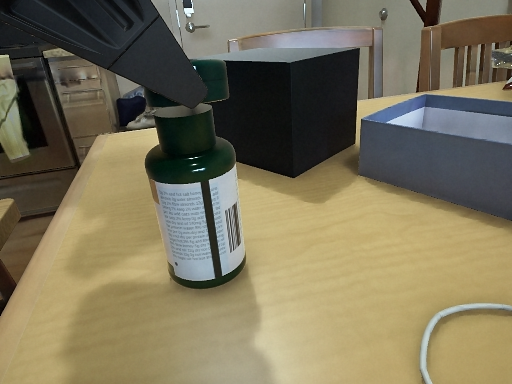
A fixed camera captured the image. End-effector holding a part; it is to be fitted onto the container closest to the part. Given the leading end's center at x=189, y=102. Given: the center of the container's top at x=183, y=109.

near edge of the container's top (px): x=183, y=116
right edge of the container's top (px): x=212, y=106
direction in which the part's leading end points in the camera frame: [0.10, 0.94, 0.32]
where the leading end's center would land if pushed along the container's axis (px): x=191, y=115

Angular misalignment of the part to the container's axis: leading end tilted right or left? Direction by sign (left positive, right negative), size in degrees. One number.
-0.3

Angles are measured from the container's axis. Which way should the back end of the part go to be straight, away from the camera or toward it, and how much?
Toward the camera, 7.9 degrees.

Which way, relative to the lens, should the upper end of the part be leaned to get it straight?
Toward the lens

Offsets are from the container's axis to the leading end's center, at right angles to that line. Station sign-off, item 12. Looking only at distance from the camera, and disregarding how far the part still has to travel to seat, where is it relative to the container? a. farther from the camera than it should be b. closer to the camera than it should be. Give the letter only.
b

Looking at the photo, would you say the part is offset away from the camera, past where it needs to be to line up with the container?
No
